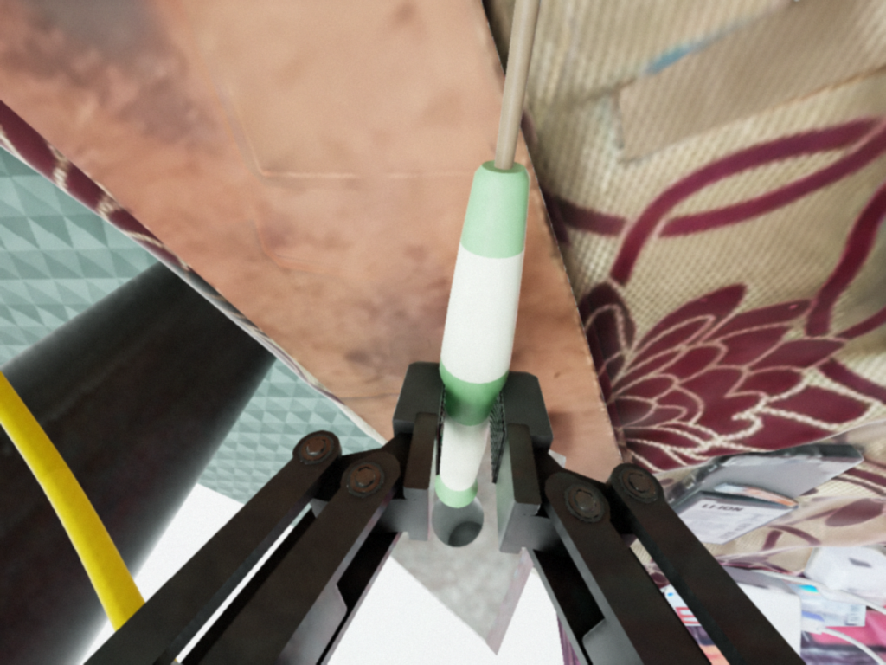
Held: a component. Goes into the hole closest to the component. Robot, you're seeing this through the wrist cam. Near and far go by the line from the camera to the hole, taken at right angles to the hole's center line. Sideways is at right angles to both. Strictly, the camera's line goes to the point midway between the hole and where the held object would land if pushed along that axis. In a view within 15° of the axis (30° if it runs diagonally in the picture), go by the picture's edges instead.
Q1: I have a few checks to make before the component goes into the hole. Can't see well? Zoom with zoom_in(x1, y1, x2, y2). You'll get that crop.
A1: zoom_in(320, 370, 530, 580)
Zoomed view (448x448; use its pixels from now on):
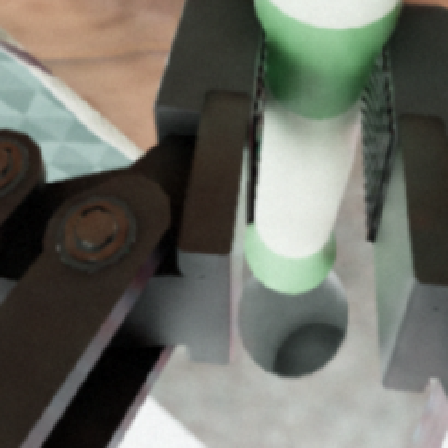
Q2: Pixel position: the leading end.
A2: (289, 248)
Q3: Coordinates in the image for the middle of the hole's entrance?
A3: (292, 312)
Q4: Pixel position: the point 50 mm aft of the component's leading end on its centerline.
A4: (315, 76)
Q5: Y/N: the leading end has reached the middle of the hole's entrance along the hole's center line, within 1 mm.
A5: no
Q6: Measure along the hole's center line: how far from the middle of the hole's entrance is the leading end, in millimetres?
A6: 10.2 mm
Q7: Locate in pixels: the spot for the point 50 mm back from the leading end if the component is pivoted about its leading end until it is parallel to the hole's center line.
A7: (221, 64)
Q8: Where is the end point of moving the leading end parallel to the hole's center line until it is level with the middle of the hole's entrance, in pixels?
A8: (298, 274)
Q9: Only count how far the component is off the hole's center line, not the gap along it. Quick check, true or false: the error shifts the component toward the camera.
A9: False
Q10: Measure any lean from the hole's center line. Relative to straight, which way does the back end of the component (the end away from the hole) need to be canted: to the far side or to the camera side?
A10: Far side
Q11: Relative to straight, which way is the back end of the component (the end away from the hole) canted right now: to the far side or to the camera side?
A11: Camera side
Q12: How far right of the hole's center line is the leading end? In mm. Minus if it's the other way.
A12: +3.4
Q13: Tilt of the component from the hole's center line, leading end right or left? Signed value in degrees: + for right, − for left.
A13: -11
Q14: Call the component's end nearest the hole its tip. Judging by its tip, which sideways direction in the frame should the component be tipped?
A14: Right
